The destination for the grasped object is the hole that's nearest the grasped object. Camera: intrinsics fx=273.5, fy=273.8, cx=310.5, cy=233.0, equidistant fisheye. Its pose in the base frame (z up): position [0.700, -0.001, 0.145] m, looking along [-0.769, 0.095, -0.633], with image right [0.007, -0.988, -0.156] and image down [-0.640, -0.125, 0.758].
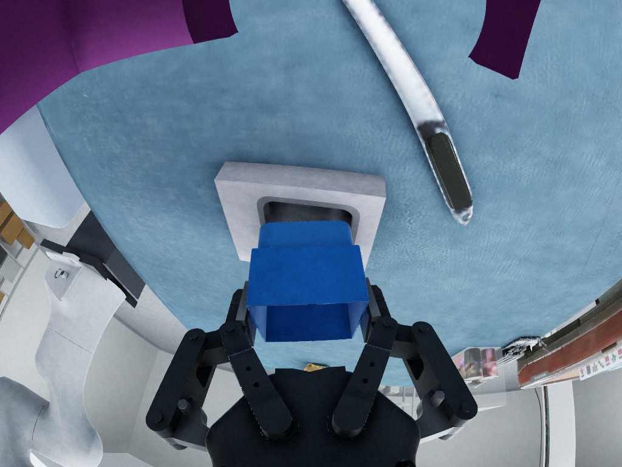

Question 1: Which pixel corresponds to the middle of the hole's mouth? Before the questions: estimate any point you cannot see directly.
x=307, y=235
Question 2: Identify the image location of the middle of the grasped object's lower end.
x=305, y=249
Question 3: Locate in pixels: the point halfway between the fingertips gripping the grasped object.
x=307, y=291
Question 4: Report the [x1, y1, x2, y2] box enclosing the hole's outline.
[261, 200, 354, 264]
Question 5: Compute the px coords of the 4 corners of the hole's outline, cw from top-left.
x=261, y=200, x=354, y=210, x=344, y=264, x=271, y=254
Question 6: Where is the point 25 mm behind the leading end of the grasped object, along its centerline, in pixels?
x=306, y=279
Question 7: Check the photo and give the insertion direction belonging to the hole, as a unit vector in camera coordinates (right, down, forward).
[0.16, -0.76, 0.63]
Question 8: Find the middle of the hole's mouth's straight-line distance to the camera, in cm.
19.7 cm
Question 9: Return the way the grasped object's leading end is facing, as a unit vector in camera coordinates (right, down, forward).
[-0.04, -0.76, 0.64]
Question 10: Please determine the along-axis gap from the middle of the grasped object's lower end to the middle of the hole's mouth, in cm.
1.05
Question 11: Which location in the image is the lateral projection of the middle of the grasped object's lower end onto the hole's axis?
x=304, y=246
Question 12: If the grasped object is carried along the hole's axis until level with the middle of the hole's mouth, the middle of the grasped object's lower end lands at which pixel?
x=307, y=237
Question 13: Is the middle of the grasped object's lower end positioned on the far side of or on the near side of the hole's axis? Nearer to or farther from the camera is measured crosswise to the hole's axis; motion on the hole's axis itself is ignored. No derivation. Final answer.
far side
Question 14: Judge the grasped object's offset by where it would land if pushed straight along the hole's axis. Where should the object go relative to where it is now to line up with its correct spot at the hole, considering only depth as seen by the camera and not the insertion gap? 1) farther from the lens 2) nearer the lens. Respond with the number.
2
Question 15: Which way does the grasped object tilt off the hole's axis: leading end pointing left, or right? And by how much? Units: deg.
11 degrees left
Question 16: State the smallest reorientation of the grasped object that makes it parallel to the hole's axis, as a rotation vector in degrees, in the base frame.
[-11, 0, 0]
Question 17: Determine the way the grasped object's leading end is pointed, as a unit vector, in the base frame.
[-0.01, 0.20, -0.98]
